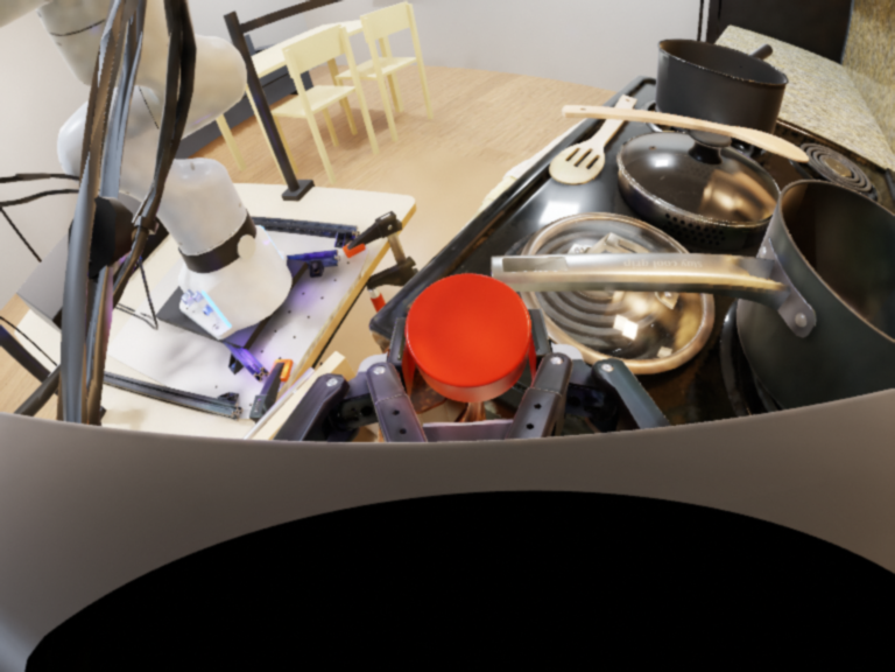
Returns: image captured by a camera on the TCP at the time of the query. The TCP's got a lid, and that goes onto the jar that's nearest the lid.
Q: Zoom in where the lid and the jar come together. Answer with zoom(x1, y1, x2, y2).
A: zoom(360, 180, 700, 520)
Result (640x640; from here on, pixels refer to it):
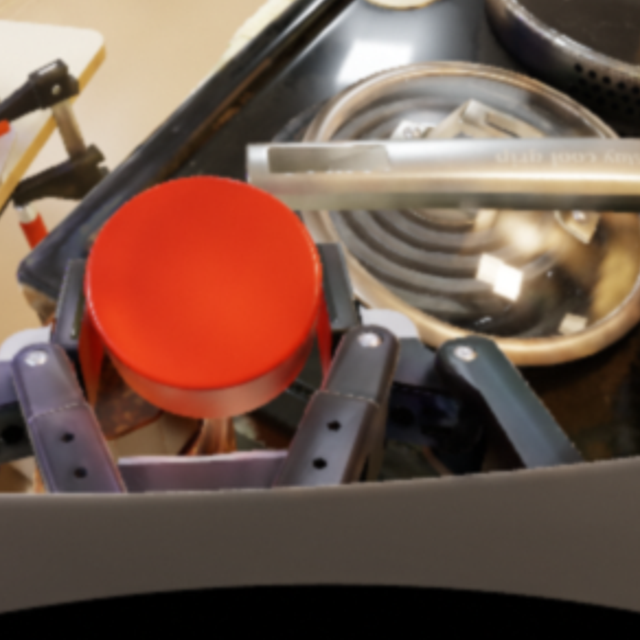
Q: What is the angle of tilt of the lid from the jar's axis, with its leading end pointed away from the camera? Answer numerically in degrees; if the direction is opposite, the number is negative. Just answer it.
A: 16.0
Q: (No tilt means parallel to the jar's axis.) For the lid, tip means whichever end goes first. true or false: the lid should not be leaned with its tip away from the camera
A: true
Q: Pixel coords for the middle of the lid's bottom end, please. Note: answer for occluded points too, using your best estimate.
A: (209, 319)
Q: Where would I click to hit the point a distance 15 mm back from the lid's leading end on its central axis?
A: (205, 298)
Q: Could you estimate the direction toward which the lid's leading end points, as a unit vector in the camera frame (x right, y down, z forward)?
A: [0.11, 0.37, 0.92]
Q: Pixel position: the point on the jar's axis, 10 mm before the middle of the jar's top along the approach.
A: (95, 342)
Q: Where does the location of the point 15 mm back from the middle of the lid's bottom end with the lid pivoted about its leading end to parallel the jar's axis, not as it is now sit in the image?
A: (203, 283)
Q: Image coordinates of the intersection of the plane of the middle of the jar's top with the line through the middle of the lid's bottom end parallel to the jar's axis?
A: (213, 346)
